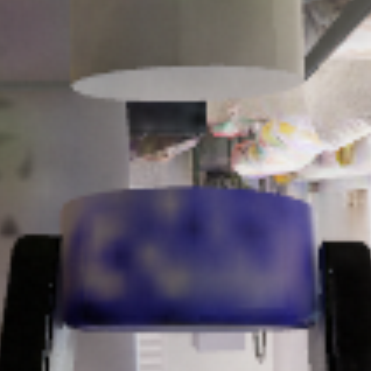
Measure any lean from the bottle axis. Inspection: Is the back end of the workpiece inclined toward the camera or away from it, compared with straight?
The back end is inclined 10° toward the camera.
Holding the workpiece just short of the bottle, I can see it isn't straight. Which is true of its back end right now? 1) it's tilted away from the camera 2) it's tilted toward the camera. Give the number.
2
